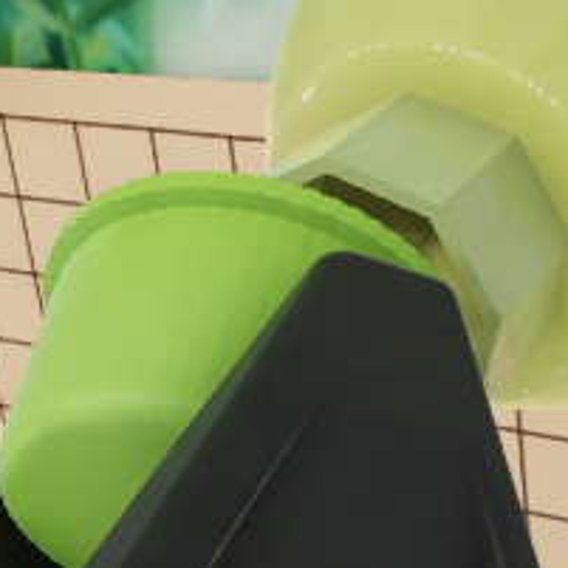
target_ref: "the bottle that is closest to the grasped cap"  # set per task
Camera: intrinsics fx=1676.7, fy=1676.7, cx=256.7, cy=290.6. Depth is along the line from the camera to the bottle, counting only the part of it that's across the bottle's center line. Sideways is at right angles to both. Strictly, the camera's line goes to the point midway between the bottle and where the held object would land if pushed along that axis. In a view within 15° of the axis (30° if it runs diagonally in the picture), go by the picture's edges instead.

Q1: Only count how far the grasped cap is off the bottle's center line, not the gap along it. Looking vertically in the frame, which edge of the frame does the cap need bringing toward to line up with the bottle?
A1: The bottom edge
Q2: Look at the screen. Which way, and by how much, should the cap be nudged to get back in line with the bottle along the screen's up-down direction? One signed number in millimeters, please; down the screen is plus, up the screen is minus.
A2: +4.6 mm
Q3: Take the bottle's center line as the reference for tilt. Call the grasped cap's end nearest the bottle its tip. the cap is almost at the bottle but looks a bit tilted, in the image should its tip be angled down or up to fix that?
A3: its tip should be angled down.
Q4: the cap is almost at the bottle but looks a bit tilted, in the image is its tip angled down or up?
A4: its tip is angled up.
